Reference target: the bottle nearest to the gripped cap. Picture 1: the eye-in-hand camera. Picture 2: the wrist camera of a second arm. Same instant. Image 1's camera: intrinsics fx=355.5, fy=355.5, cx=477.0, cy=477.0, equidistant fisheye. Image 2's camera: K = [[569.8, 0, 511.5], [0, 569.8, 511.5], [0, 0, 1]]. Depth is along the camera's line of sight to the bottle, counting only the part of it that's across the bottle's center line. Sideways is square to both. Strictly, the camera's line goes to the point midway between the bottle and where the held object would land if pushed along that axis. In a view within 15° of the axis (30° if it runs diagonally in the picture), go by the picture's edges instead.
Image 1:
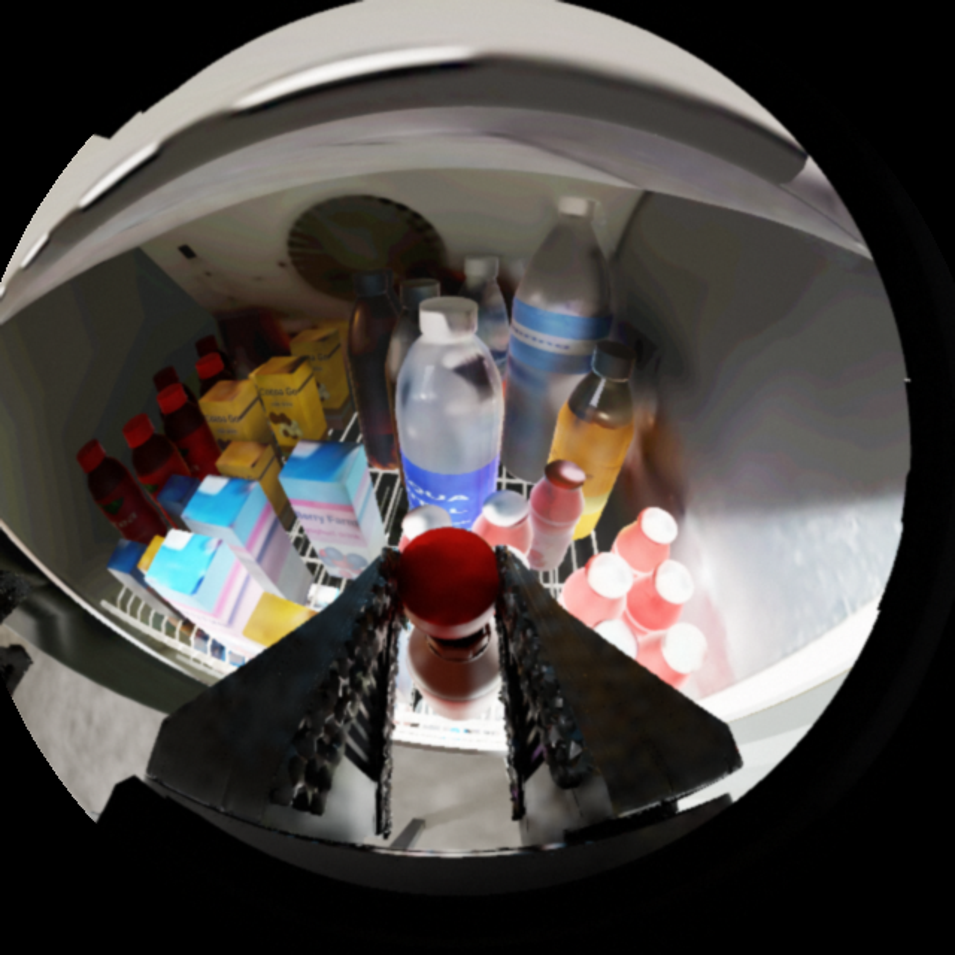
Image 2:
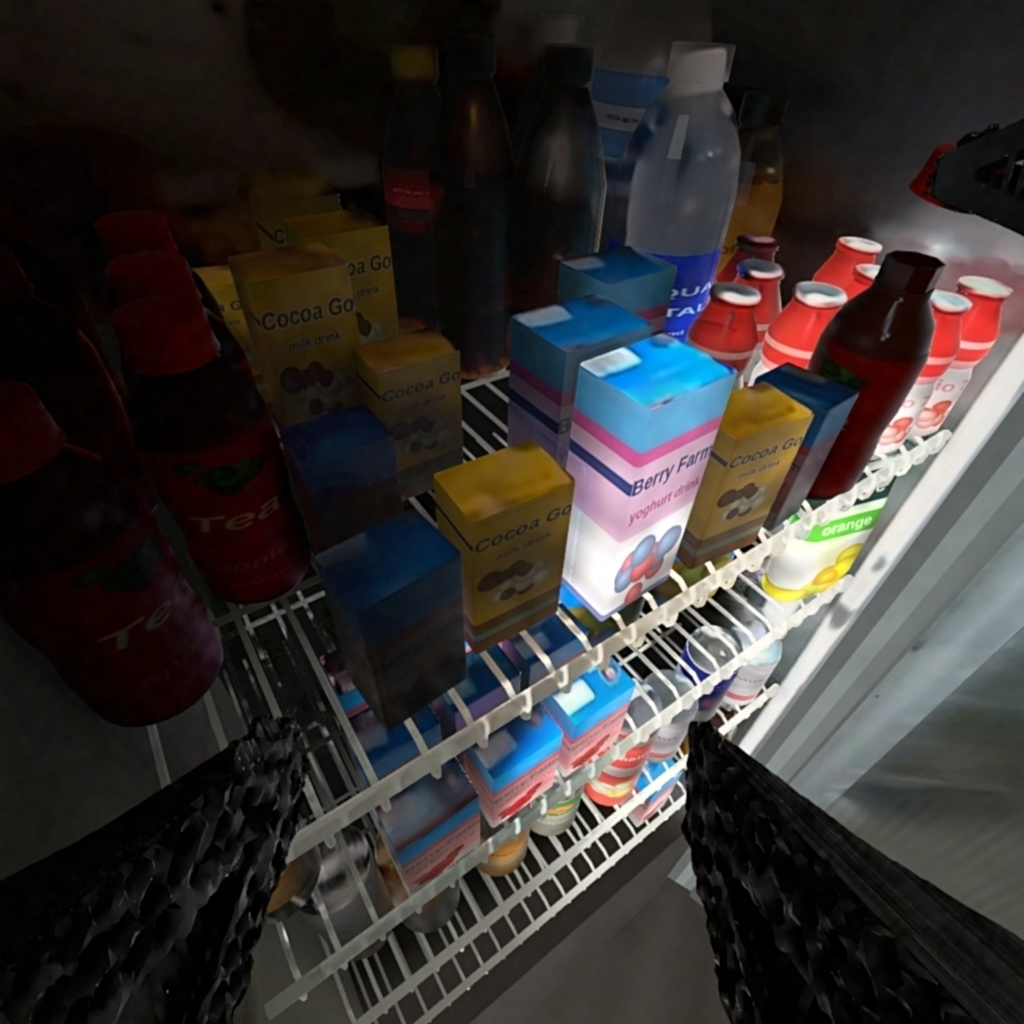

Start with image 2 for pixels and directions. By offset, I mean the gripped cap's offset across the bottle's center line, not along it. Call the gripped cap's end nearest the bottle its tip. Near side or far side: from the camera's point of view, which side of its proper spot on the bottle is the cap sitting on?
Near side
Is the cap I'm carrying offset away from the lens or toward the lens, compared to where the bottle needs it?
It's offset toward the lens.
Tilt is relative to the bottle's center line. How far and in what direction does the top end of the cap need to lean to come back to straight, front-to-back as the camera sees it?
2° away from the camera
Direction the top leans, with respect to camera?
Toward the camera.
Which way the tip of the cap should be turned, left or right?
It should be turned to the right.
